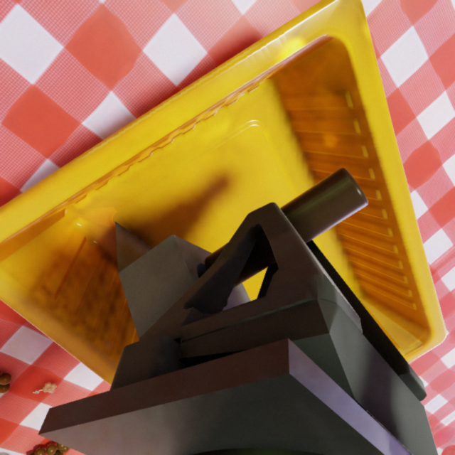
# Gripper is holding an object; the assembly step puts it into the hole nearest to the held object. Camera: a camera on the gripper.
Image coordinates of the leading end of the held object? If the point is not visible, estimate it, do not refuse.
[215, 274]
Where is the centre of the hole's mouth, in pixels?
[212, 284]
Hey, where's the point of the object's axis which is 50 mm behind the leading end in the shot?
[307, 216]
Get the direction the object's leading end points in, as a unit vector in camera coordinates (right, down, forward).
[-0.80, 0.54, 0.27]
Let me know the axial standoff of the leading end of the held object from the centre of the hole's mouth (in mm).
3 mm
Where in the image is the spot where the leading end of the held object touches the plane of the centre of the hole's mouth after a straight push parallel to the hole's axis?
[210, 278]
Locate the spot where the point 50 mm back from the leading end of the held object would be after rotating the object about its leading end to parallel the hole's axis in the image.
[307, 214]
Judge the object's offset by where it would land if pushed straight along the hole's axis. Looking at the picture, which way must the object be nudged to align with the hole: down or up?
Down
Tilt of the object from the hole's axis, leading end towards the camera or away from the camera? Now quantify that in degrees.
Away, 2°
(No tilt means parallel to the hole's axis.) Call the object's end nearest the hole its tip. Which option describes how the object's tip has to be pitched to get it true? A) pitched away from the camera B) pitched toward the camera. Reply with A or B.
B
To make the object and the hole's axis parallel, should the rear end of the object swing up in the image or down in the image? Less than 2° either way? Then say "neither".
neither
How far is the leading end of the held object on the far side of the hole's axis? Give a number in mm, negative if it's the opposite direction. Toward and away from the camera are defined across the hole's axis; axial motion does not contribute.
2
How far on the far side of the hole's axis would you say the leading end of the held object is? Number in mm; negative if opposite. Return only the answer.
2
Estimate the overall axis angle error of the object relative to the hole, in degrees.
2°
